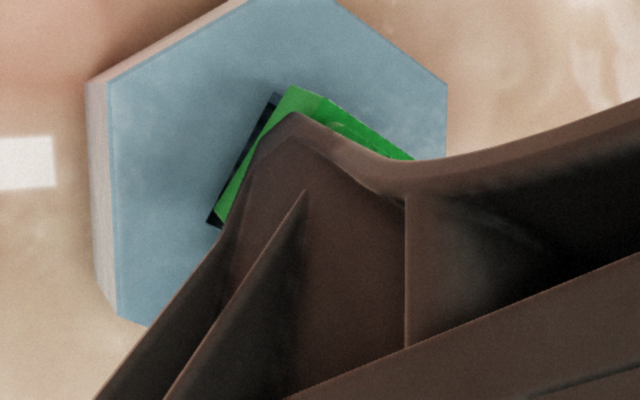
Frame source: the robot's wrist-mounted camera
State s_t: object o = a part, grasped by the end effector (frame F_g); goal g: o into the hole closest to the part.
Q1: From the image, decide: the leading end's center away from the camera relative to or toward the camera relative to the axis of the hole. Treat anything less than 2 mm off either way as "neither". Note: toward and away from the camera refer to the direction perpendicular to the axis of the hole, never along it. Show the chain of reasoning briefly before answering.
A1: Leading end at [308, 181], hole at [298, 189]
Gap along the axis ≈ 3.2 mm
Pushed straight in, it lands at [302, 179]
Its miss has a component of 0.7 px away from the camera
Scale that way ≈ 3.93 px/mm
Offset = 0.7 / 3.93 = 0.2 mm
Answer: neither
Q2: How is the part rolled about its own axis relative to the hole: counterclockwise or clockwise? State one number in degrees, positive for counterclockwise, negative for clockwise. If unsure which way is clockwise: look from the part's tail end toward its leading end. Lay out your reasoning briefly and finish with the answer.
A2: Across its leading end, its midline runs from [271, 241] to [346, 121]
Matched to the hole, that would run from [272, 241] to [345, 120]
So it's rolled about 1° clockwise
Answer: -1
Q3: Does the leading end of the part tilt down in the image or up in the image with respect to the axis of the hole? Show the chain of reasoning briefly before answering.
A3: Leading end at [308, 181]
10 mm back along its center line: [325, 193]
If it were straight, that would be at [328, 187]
The difference has a component of 7.0 px down in the image
At about 4.72 px/mm, that's 7.0 / 4.72 = 1.5 mm
Its tail end leans asin(1.5 / 10) = 9° that way, so its leading end points up in the image
Answer: Up
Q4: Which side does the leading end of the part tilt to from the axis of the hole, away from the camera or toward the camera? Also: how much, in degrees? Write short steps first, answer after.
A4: If it were straight, the part would be seen about 27° from end-on
It's seen about 26° from end-on
Its tail end leans 27 - 26 = 1° toward the camera, so its leading end points away from the camera
Answer: 1° away
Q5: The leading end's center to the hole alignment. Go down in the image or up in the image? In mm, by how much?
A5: 2.5 mm down
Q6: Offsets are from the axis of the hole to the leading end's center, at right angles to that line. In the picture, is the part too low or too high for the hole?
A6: It's too high in the picture.
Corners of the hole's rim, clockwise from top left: [273, 90], [382, 159], [321, 281], [204, 223]
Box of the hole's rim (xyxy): [204, 90, 382, 281]
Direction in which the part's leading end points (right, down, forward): [-0.37, -0.28, 0.88]
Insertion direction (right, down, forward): [-0.44, -0.15, 0.88]
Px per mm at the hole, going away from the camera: 3.9
